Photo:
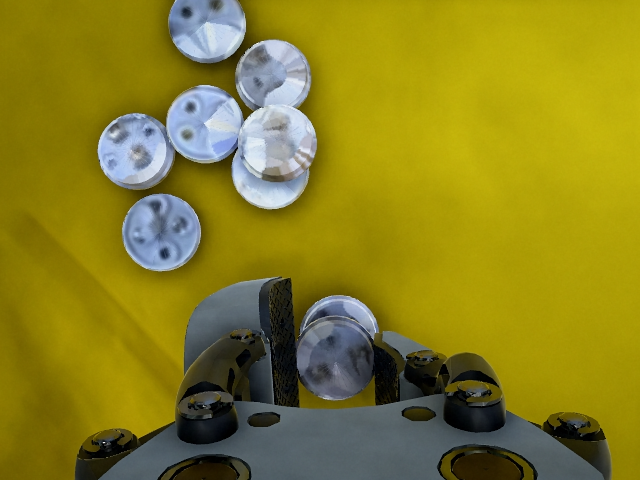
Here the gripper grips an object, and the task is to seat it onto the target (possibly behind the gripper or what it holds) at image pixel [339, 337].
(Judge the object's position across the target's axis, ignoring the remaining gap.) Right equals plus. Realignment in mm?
1.5 mm
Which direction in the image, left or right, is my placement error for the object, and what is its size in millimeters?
Left, 1.5 mm
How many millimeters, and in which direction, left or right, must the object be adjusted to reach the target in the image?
1.5 mm, right
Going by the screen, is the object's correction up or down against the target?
The correction is up on the screen.
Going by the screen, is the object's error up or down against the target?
The error is down on the screen.
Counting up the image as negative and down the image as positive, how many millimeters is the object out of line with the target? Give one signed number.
+5.4 mm
